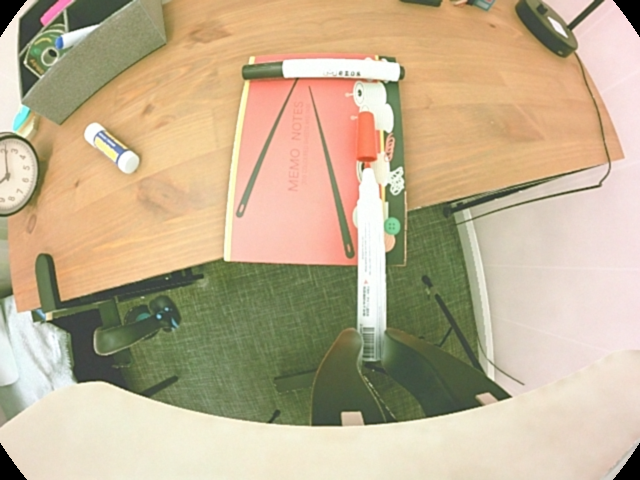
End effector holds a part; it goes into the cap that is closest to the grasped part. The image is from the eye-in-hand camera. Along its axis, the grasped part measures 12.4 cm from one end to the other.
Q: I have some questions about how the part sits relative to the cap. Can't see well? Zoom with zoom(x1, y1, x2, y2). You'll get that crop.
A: zoom(320, 100, 420, 200)
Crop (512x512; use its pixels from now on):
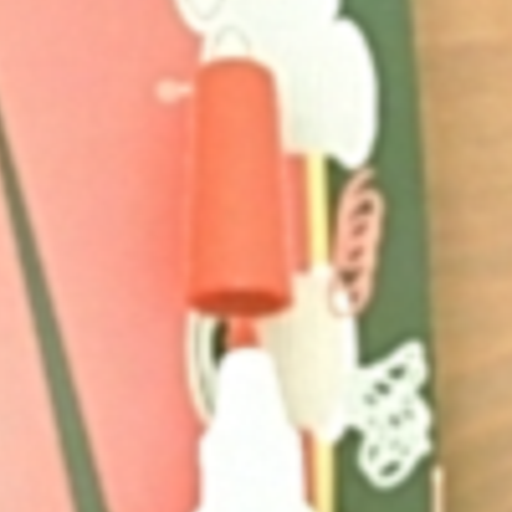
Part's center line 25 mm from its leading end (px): (252, 493)
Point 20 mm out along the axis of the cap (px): (239, 445)
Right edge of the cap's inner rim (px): (284, 303)
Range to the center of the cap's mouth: 18.4 cm
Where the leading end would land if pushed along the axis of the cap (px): (243, 298)
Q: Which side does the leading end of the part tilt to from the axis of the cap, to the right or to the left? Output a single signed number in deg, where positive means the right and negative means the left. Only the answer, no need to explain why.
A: -3
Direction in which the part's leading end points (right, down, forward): [0.03, -0.96, 0.29]
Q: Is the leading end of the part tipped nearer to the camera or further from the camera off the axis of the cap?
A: Further
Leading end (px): (243, 326)
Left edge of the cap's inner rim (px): (194, 302)
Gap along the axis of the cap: 4.0 mm
